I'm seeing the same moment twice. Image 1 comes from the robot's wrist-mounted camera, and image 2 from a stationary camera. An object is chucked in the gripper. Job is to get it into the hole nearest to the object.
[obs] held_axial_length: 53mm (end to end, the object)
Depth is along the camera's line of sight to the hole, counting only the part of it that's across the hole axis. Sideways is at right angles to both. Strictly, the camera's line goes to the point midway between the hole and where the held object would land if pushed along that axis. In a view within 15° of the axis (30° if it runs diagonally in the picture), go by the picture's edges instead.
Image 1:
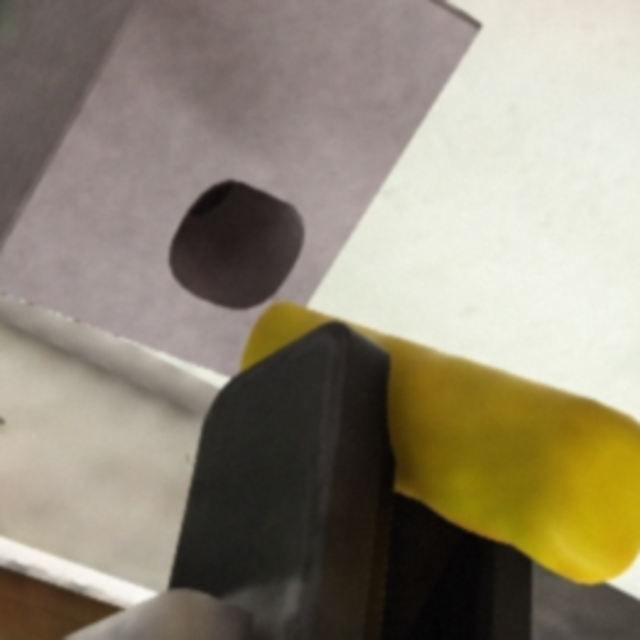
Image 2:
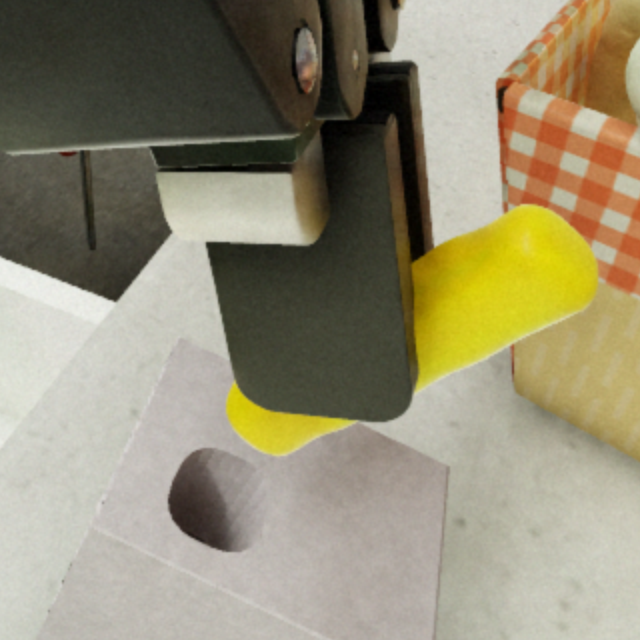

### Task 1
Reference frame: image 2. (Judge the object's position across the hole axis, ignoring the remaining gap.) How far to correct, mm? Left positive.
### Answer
-2.6 mm
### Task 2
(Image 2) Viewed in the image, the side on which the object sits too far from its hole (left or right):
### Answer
Left
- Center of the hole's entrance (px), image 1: (238, 246)
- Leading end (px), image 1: (281, 360)
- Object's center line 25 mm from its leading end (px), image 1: (406, 413)
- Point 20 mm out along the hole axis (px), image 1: (286, 328)
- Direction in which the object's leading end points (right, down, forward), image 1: [-0.49, -0.06, 0.87]
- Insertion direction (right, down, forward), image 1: [-0.32, -0.40, 0.86]
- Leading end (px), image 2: (254, 414)
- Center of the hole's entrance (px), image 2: (221, 498)
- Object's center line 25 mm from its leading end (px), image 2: (382, 345)
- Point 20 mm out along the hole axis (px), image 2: (265, 430)
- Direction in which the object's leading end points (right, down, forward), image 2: [-0.64, 0.53, 0.55]
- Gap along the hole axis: 22.4 mm
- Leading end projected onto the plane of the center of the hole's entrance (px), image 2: (205, 492)
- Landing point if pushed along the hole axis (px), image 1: (229, 264)
